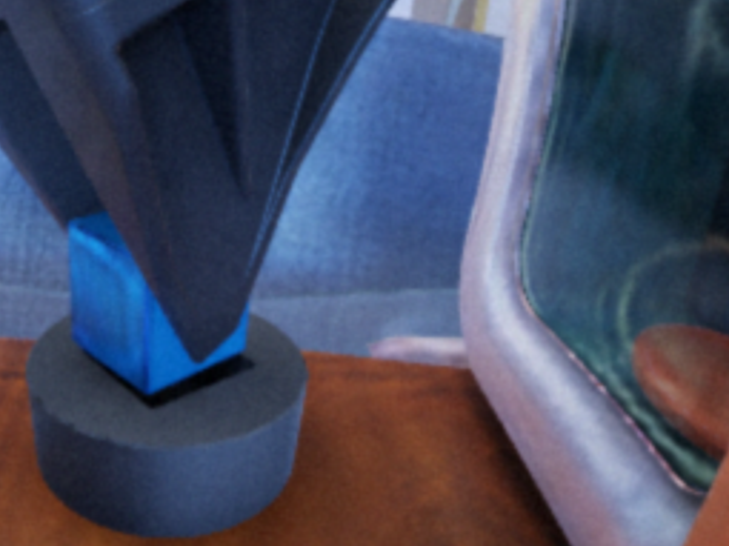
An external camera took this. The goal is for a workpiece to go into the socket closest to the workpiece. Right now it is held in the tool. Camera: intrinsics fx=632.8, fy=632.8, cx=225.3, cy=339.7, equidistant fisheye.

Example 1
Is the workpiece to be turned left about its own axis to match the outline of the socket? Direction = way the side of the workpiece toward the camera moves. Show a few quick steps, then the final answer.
Across its leading end, its midline runs from (105, 367) to (204, 326)
Matched to the socket, that would run from (102, 365) to (207, 328)
So it's rolled about 4° right
So: Yes
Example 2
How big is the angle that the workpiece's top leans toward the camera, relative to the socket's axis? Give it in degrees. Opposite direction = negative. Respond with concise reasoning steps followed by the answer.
If it were straight, the workpiece would be seen about 59° from end-on
It's seen about 59° from end-on
Its top leans 59 - 59 = 0°
So: 0
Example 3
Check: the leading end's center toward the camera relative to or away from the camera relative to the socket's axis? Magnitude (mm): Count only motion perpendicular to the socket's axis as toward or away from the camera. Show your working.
Leading end at (157, 345), socket at (167, 356)
Gap along the axis ≈ 2.6 mm
Pushed straight in, it lands at (157, 355)
Its miss has a component of 0.8 px away from the camera
Scale that way ≈ 2.28 px/mm
Offset = 0.8 / 2.28 = 0.4 mm
So: Away, 0.4 mm
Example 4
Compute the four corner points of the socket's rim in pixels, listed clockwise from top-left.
(78, 348), (180, 314), (258, 365), (150, 410)
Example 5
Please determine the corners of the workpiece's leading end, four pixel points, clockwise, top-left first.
(69, 341), (166, 305), (247, 350), (147, 398)
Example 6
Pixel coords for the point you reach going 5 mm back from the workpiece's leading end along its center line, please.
(157, 326)
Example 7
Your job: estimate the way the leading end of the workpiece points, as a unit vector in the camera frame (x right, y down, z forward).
[-0.07, 0.86, 0.50]
